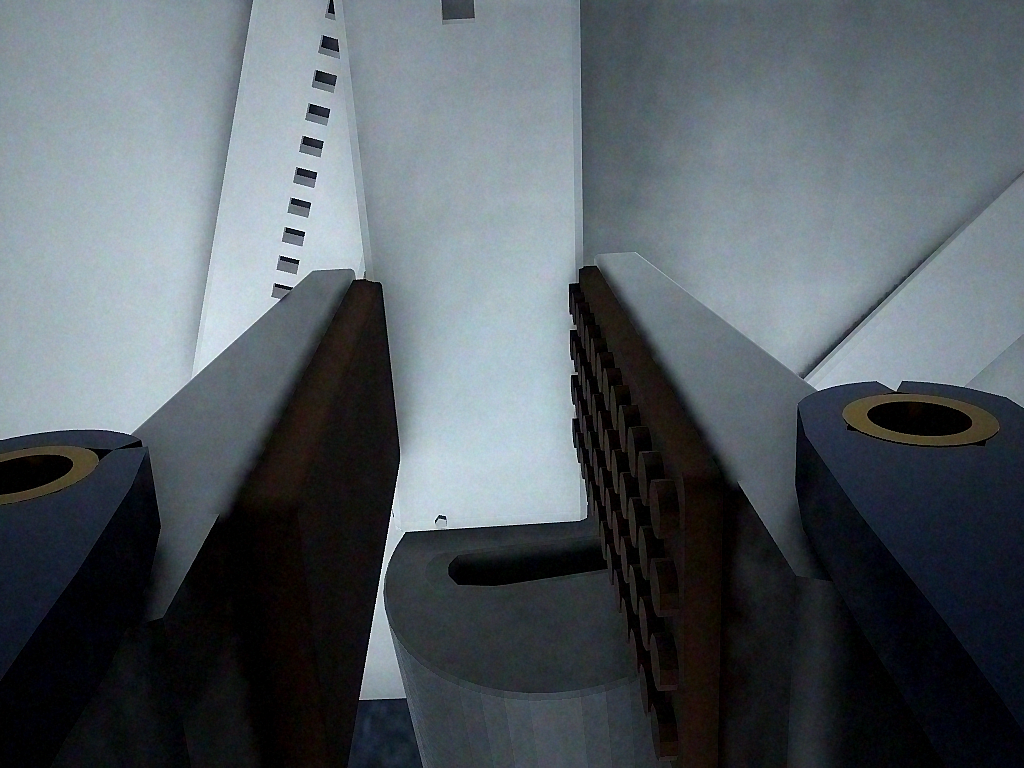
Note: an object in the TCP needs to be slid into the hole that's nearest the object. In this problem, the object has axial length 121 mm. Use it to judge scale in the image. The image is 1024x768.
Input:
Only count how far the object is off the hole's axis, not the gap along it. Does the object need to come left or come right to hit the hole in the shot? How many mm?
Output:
Right, 6.0 mm
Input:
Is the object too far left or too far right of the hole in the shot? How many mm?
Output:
Left, 6.0 mm
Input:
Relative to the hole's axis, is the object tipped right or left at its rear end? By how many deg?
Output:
right, 4°
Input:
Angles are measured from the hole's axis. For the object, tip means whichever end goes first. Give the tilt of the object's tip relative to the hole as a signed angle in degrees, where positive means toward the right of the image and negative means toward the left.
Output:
-4°
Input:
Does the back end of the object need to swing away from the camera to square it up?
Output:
No
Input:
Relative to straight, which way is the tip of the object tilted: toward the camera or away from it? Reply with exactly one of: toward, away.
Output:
toward
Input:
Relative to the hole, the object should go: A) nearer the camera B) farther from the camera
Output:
A
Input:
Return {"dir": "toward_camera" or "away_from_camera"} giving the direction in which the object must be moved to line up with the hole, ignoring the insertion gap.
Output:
{"dir": "toward_camera"}
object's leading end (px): [491, 522]
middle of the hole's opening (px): [550, 561]
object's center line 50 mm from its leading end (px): [461, 66]
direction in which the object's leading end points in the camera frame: [0.04, 0.89, 0.45]
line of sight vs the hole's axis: 48°
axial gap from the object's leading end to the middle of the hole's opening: 2.3 mm
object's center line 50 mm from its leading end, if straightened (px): [423, 78]
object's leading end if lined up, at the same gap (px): [548, 545]
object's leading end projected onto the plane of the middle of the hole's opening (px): [493, 537]
